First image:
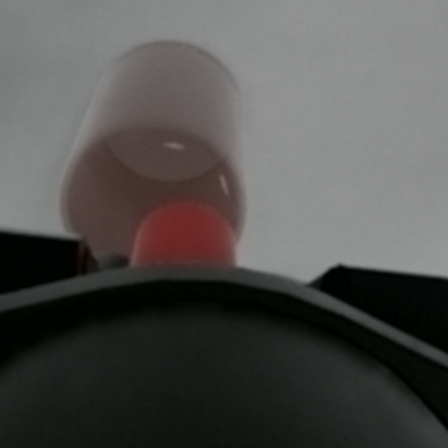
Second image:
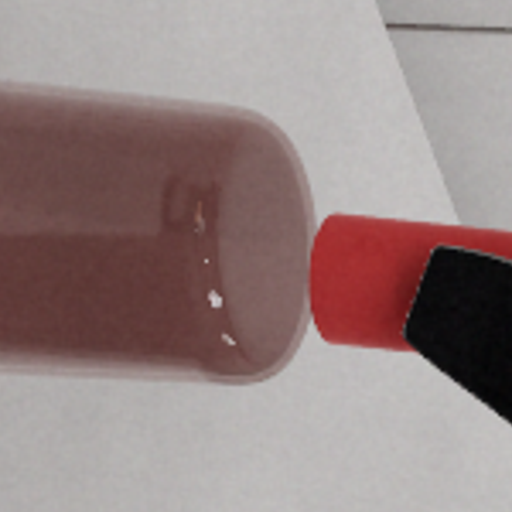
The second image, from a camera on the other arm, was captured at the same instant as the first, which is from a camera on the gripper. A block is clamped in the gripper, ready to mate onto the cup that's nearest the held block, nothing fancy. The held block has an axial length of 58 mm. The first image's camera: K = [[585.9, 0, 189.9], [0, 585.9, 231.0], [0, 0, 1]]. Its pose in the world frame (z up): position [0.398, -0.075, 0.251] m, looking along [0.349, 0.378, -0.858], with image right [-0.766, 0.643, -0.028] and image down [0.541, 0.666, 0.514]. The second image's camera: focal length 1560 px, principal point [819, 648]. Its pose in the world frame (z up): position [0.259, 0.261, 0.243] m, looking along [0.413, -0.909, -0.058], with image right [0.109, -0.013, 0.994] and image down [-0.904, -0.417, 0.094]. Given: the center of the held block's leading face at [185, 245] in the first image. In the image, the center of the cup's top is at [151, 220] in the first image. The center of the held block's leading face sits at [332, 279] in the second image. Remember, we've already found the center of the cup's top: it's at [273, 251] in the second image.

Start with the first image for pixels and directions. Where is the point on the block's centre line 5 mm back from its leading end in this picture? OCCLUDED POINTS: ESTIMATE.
[185, 254]
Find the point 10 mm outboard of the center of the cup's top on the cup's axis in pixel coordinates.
[148, 237]
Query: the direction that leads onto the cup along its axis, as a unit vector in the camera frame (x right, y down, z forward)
[0.03, -0.51, 0.86]
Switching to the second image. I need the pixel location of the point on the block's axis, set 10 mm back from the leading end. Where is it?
[377, 283]
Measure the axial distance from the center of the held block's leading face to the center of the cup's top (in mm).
17.6
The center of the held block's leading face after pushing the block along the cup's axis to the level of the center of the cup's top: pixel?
[253, 272]
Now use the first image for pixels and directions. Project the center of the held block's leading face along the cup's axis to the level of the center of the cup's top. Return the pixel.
[187, 214]
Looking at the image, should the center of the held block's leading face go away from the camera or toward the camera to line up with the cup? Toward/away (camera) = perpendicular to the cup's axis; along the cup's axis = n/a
away
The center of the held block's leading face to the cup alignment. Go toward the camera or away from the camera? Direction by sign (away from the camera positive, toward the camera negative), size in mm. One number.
+3.7
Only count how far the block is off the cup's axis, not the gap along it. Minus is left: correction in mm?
-10.9 mm
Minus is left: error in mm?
10.9 mm
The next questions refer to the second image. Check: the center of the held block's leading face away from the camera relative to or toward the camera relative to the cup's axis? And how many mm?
10.4 mm toward
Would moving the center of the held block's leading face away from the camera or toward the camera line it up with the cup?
away
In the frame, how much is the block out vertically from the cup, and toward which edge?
4.8 mm, toward the bottom edge
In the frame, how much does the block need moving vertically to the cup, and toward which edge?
4.8 mm, toward the top edge
